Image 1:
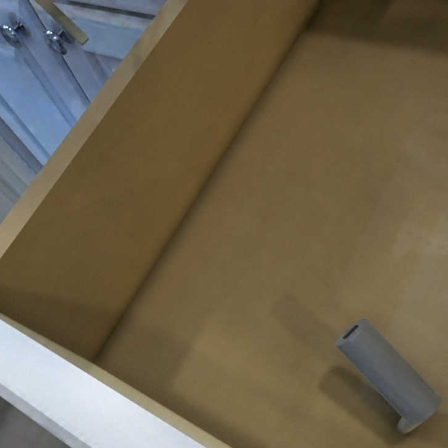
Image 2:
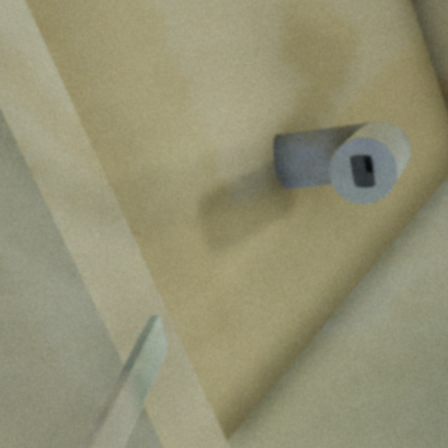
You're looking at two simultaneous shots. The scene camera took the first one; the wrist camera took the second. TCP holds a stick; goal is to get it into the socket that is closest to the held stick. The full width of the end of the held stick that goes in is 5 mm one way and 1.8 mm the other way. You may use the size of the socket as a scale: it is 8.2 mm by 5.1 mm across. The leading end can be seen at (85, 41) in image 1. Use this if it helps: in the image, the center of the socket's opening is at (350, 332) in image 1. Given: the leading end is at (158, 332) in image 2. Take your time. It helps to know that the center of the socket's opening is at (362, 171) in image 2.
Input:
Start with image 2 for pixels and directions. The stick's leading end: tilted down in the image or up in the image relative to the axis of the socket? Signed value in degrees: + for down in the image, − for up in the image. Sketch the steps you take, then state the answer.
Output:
Leading end at (158, 332)
20 mm back along its center line: (122, 396)
If it were straight, that would be at (103, 385)
The difference has a component of 9.9 px down in the image
At about 9.52 px/mm, that's 9.9 / 9.52 = 1.0 mm
Its back end leans asin(1.0 / 20) = 3° that way, so its leading end points up in the image
Final answer: -3
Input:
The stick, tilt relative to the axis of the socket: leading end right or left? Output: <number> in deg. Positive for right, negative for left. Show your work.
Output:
Leading end at (158, 332)
20 mm back along its center line: (122, 396)
If it were straight, that would be at (103, 385)
The difference has a component of 18.2 px right
At about 9.56 px/mm, that's 18.2 / 9.56 = 1.9 mm
Its back end leans asin(1.9 / 20) = 5° that way, so its leading end points left
Final answer: -5
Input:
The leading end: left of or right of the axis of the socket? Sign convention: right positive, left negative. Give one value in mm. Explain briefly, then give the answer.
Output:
Leading end at (158, 332), socket at (362, 171)
Gap along the axis ≈ 163.6 mm
Pushed straight in, it lands at (344, 157)
Its miss has a component of 18.7 px left
Scale that way ≈ 4.16 px/mm
Offset = 18.7 / 4.16 = 4.5 mm
Final answer: -4.5
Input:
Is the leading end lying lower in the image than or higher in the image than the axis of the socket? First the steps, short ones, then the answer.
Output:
Leading end at (158, 332), socket at (362, 171)
Gap along the axis ≈ 163.6 mm
Pushed straight in, it lands at (344, 157)
Its miss has a component of 13.1 px up in the image
Scale that way ≈ 4.09 px/mm
Offset = 13.1 / 4.09 = 3.2 mm
Final answer: higher
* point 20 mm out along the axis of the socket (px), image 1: (316, 295)
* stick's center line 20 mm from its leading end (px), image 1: (50, 7)
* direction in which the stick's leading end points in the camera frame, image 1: [0.73, 0.69, 0.05]
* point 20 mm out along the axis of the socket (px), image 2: (352, 183)
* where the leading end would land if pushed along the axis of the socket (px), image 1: (354, 325)
